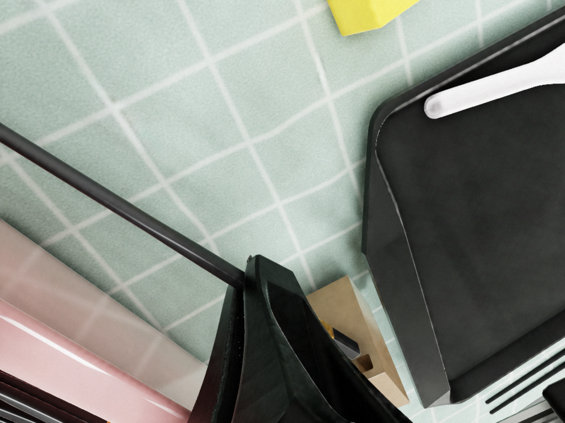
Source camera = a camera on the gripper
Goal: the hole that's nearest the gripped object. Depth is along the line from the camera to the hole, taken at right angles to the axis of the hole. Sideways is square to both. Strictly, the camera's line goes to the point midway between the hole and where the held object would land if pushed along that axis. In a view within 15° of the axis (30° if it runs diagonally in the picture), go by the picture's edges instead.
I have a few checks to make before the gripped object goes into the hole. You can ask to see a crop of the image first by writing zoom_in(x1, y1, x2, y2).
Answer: zoom_in(310, 310, 410, 410)
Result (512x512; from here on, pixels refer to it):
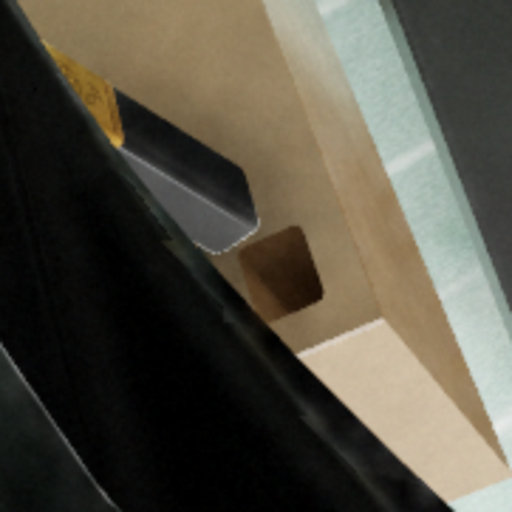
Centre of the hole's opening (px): (280, 273)
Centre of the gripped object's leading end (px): (232, 213)
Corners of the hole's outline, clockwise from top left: (235, 250), (300, 221), (327, 298), (259, 327)
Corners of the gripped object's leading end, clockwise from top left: (201, 198), (246, 167), (265, 229), (218, 261)
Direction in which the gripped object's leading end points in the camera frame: [0.74, 0.57, 0.37]
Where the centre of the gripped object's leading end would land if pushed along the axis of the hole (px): (278, 266)
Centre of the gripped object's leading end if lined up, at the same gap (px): (234, 221)
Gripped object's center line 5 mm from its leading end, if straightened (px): (208, 185)
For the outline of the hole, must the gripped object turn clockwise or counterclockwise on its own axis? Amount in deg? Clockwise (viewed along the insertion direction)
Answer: Counterclockwise, 1°
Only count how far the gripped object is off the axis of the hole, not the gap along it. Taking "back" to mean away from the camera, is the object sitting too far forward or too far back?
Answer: too far back
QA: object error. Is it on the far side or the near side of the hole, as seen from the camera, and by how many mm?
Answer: Far side, 0.7 mm
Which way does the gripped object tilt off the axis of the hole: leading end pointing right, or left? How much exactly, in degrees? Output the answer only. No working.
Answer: Right, 13°
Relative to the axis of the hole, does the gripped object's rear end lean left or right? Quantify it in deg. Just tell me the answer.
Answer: Left, 13°
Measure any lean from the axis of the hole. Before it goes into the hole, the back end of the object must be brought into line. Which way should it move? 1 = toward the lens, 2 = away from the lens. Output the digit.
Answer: 1
